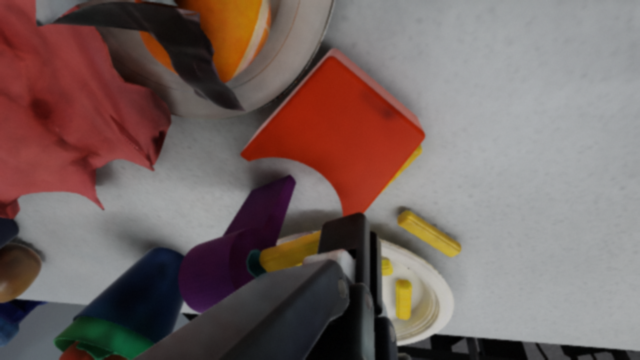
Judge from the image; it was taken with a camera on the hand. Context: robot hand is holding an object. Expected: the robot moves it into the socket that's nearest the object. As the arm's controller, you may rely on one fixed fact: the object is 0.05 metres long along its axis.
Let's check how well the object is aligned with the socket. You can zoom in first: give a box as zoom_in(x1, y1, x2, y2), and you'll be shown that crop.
zoom_in(240, 210, 340, 310)
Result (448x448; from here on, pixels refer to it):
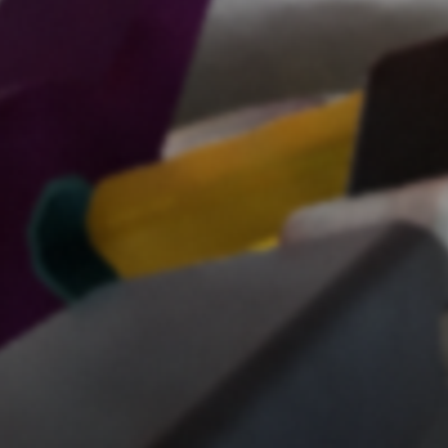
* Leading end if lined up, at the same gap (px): [91, 243]
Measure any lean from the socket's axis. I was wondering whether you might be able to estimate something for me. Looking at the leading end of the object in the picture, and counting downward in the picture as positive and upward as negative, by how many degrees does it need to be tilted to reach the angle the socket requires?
-4°
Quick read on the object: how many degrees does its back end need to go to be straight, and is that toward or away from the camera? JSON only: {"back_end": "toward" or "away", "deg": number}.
{"back_end": "toward", "deg": 8}
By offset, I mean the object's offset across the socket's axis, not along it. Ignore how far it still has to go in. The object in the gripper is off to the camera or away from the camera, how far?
Away from the camera, 4 mm.
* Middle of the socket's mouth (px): [81, 245]
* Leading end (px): [111, 234]
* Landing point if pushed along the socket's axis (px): [101, 237]
